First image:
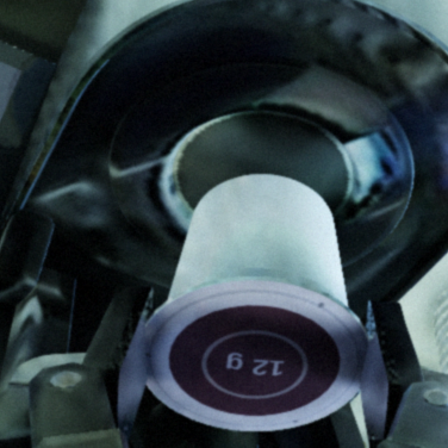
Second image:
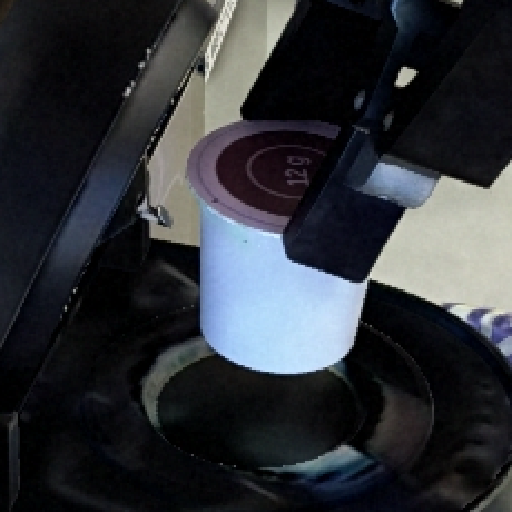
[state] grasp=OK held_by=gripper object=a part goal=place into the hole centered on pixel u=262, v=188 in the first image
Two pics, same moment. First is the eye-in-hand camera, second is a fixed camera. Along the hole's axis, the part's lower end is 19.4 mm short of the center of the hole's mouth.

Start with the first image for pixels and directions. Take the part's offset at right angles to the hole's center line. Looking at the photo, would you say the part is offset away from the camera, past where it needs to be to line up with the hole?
No
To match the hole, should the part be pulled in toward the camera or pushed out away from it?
Pushed out
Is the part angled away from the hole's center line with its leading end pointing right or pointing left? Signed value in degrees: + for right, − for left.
0
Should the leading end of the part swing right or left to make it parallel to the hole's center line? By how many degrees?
0°
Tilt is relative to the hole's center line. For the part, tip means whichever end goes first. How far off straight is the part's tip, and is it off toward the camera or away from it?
4°, away from the camera
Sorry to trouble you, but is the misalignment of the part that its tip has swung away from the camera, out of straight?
Yes
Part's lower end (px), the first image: [263, 227]
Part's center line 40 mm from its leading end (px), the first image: [256, 348]
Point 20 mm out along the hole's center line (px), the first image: [259, 240]
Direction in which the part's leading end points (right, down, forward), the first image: [-0.04, -0.61, 0.79]
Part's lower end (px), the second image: [277, 331]
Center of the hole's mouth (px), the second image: [256, 397]
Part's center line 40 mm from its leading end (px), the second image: [293, 189]
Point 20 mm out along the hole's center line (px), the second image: [258, 329]
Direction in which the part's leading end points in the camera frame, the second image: [-0.09, 0.81, 0.58]
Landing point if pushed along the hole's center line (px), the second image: [275, 397]
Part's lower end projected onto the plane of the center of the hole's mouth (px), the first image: [265, 176]
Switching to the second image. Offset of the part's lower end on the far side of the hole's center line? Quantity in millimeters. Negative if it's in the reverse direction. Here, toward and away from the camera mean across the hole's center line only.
0.2
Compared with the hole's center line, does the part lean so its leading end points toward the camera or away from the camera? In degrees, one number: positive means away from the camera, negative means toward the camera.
-1
